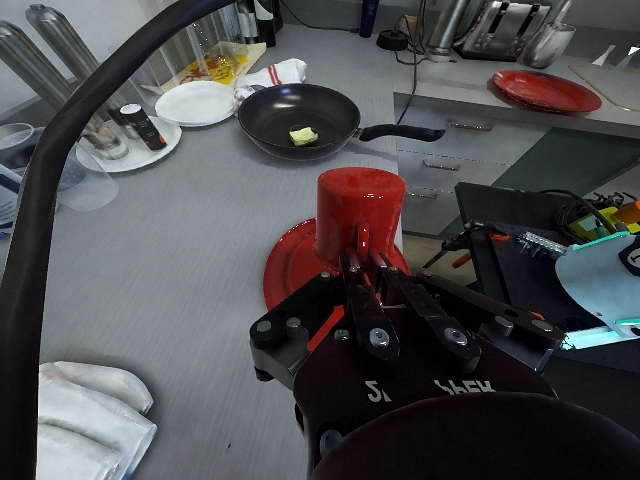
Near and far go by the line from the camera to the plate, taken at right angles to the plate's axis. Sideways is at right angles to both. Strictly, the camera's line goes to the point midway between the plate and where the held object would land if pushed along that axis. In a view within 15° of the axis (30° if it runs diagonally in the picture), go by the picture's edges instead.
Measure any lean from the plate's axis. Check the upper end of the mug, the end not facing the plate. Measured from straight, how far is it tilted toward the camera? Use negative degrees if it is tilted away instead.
-23°
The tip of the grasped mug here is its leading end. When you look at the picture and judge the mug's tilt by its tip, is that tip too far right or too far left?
The tip is too far right.
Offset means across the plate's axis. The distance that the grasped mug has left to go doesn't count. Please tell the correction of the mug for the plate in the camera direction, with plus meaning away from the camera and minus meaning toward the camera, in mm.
+11.8 mm
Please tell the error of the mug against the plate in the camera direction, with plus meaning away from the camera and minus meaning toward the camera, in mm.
-11.8 mm
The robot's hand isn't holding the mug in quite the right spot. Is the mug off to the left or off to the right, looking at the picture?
It's off to the right.
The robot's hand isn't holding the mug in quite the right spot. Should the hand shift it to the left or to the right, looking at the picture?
It should shift it to the left.
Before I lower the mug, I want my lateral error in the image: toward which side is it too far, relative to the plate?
The right.
